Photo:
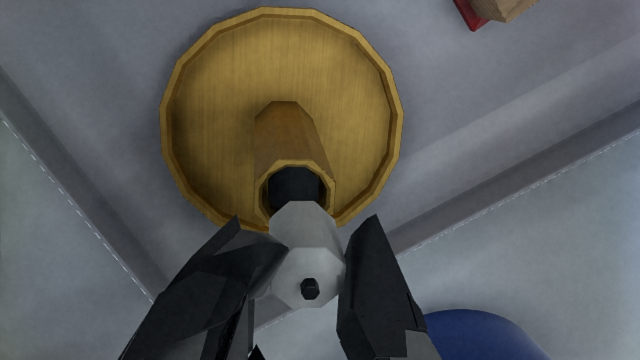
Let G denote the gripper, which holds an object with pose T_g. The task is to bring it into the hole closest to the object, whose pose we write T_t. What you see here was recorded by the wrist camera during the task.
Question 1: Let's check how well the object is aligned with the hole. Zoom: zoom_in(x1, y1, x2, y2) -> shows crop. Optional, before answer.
zoom_in(170, 110, 390, 330)
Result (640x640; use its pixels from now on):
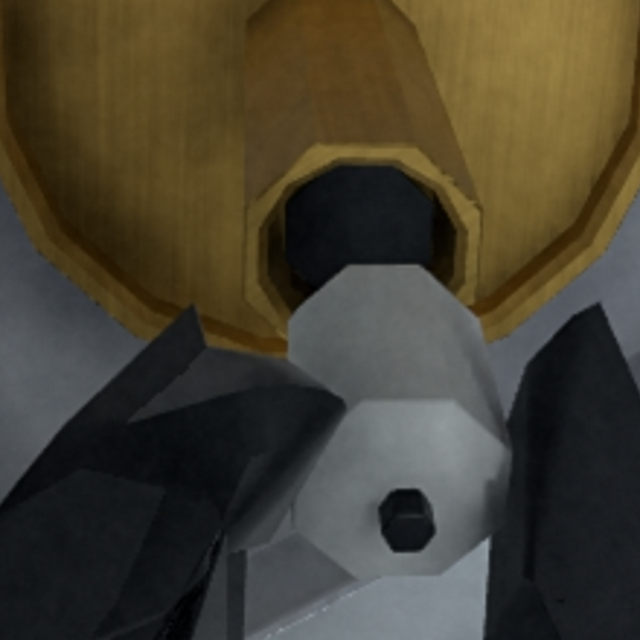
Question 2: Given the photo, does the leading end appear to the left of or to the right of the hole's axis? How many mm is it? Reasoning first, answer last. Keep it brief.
Leading end at (380, 335), hole at (362, 256)
Gap along the axis ≈ 17.5 mm
Pushed straight in, it lands at (366, 255)
Its miss has a component of 3.7 px to the right
Scale that way ≈ 10.39 px/mm
Offset = 3.7 / 10.39 = 0.4 mm
Final answer: 0.4 mm right
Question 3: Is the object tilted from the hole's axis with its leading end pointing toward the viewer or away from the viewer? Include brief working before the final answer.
If it were straight, the object would be seen about 27° from end-on
It's seen about 32° from end-on
Its tail end leans 32 - 27 = 5° away from the viewer, so its leading end points toward the viewer
Final answer: Toward
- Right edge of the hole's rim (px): (462, 239)
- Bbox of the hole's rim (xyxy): [263, 163, 462, 345]
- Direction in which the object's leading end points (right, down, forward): [-0.11, -0.45, 0.89]
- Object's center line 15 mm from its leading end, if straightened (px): (394, 422)
